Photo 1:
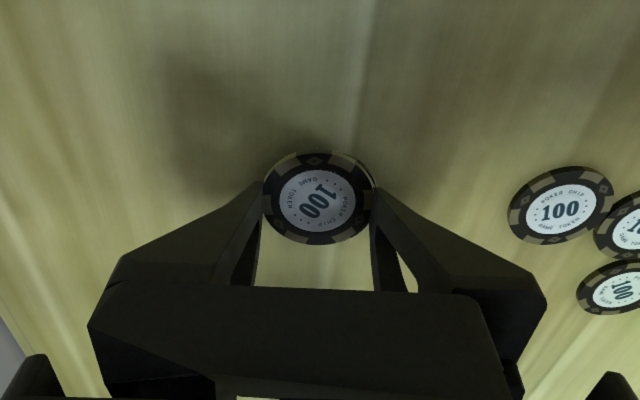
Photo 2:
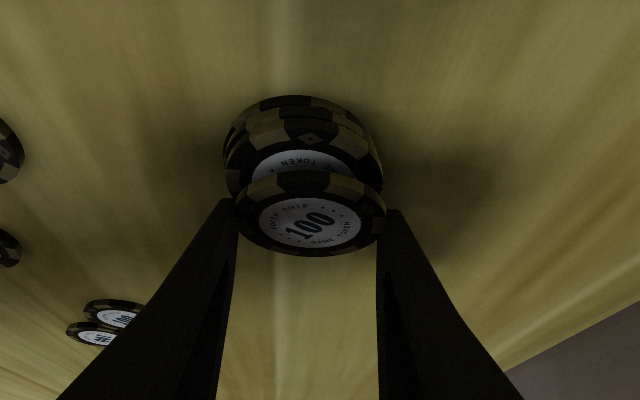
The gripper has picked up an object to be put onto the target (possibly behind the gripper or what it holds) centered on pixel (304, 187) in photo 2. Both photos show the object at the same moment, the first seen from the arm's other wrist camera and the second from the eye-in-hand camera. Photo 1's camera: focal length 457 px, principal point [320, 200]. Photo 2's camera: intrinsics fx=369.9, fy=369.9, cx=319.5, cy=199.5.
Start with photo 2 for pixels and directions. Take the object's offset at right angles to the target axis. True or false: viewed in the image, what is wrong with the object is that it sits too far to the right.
True

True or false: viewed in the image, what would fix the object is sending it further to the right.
False

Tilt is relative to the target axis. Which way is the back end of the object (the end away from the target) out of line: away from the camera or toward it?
Away from the camera

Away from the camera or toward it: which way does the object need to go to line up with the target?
toward
